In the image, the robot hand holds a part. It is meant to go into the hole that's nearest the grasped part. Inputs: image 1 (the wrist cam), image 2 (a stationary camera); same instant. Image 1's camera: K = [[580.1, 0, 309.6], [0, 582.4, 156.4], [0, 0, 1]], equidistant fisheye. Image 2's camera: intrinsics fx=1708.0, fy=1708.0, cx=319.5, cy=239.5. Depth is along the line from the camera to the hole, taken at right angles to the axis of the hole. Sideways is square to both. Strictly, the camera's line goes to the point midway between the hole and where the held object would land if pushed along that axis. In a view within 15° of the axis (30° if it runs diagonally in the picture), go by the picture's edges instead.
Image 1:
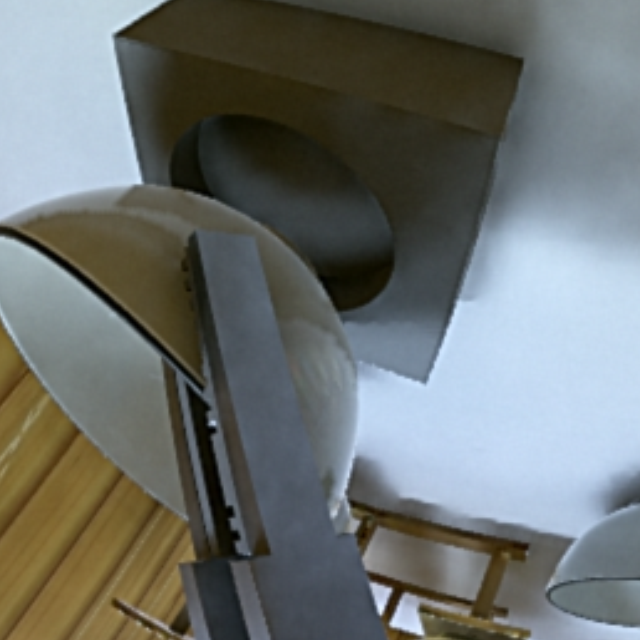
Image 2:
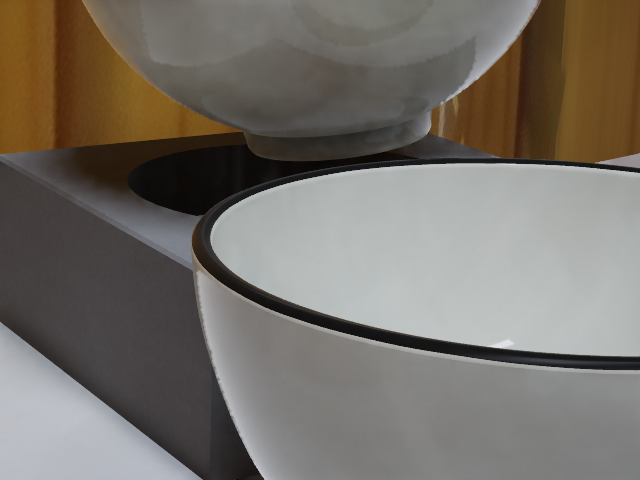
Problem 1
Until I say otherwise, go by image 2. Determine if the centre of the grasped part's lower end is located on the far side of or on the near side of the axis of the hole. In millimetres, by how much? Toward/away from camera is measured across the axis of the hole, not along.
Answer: Near side, 6 mm

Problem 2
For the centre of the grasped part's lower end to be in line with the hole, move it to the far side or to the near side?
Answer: Far side

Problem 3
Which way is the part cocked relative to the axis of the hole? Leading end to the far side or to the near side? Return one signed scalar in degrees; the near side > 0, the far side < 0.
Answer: 0

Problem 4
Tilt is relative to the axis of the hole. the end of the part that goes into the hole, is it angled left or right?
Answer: right

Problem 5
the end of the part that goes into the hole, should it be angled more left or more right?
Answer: left

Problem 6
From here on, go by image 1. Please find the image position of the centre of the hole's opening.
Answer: [273, 224]

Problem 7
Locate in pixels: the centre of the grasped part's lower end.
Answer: [268, 274]

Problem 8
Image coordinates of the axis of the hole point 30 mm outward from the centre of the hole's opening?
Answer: [222, 293]

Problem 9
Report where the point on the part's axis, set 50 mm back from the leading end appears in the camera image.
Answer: [157, 384]

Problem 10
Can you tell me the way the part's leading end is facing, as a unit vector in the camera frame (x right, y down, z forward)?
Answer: [0.54, -0.47, 0.70]

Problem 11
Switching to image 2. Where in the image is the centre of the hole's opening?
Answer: [301, 181]

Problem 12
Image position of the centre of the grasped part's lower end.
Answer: [339, 139]

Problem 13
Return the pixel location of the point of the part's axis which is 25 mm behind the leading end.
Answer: [327, 28]

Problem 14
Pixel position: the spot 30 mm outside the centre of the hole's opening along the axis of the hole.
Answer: [305, 51]

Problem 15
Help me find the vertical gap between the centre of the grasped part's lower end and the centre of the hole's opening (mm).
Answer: 11 mm

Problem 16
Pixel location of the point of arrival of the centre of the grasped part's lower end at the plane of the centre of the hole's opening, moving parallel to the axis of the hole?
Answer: [337, 189]

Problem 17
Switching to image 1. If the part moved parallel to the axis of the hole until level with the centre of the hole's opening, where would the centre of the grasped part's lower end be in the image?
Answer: [285, 249]

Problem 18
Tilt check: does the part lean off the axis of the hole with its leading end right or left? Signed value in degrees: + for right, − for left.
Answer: 8
